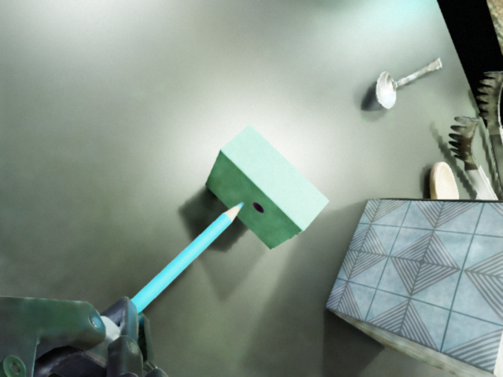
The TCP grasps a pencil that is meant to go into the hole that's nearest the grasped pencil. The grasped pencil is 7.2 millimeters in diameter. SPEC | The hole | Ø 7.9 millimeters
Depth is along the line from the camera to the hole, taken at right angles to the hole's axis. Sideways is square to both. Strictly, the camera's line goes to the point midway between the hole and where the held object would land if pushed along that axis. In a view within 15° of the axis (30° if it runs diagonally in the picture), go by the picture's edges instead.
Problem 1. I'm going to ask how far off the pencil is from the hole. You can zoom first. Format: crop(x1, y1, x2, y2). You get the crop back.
crop(190, 150, 290, 250)
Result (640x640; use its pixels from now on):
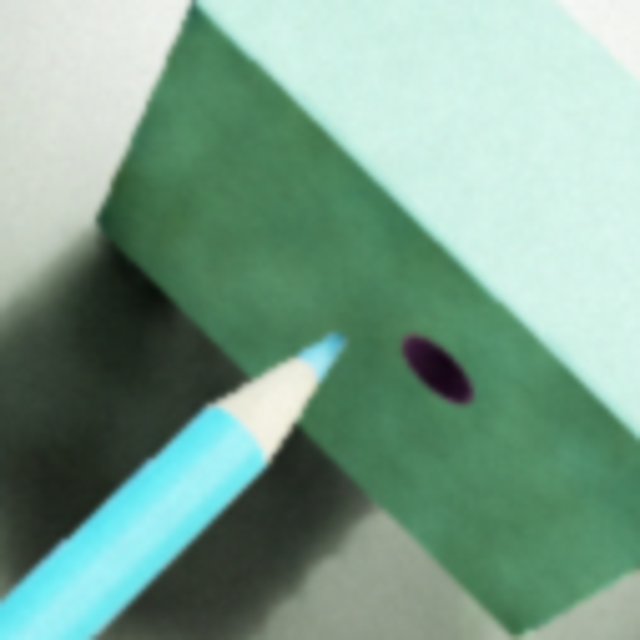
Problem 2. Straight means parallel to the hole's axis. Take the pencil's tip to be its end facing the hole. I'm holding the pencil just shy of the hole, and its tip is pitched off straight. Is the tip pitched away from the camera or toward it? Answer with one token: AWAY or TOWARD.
AWAY
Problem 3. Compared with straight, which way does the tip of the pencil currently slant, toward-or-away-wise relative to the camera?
Away from the camera
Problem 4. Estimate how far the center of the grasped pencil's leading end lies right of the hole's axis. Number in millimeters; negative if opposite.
-8.3
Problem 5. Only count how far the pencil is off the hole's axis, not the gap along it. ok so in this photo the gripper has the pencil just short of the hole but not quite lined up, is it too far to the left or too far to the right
too far to the left
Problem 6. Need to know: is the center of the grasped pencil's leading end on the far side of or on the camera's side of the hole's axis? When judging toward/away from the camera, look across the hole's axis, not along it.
camera's side
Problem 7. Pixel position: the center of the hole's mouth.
(437, 370)
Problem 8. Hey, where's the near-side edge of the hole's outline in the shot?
(451, 357)
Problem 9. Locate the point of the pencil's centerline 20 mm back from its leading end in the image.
(191, 480)
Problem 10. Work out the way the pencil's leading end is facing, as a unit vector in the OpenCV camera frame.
[0.63, -0.60, 0.49]
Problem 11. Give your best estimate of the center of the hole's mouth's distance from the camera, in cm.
20.4 cm
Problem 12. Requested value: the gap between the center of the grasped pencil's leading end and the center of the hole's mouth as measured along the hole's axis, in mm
5.4
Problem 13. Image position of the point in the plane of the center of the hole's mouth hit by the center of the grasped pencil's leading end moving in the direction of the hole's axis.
(380, 298)
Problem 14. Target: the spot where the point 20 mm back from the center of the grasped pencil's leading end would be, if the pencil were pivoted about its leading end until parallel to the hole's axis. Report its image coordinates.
(190, 484)
